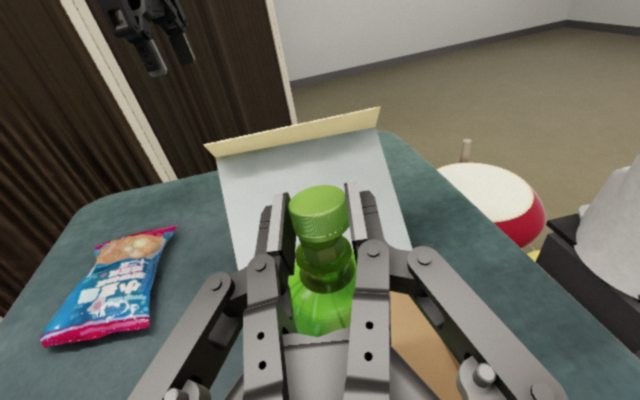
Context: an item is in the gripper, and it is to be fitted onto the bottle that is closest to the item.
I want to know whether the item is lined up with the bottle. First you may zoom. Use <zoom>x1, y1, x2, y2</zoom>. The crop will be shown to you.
<zoom>240, 190, 340, 290</zoom>
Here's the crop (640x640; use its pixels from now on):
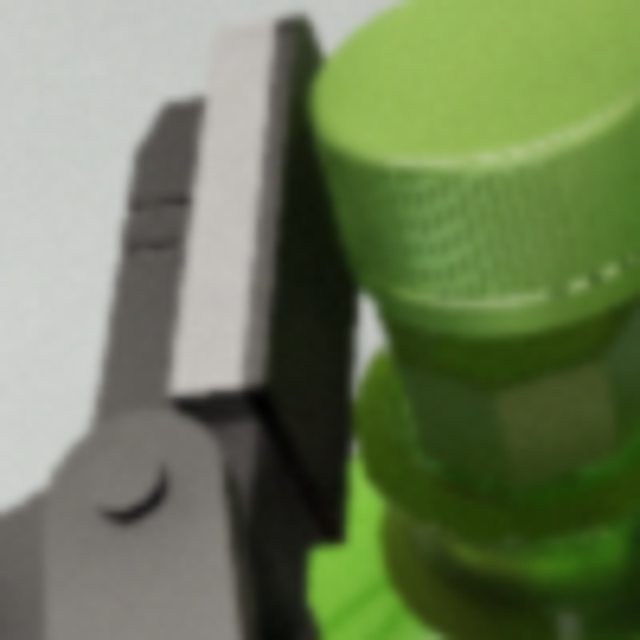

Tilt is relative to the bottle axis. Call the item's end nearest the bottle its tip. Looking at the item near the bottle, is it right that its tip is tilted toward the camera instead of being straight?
Yes
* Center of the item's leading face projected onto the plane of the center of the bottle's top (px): (545, 310)
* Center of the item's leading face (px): (527, 217)
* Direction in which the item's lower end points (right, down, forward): [0.20, 0.84, 0.51]

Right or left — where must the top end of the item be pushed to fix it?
It must be pushed to the right.

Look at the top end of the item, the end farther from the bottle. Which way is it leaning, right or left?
Left

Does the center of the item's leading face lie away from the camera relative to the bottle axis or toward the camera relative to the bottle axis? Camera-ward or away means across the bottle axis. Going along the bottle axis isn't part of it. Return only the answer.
Toward
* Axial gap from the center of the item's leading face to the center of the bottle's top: 10.9 mm
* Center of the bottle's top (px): (510, 286)
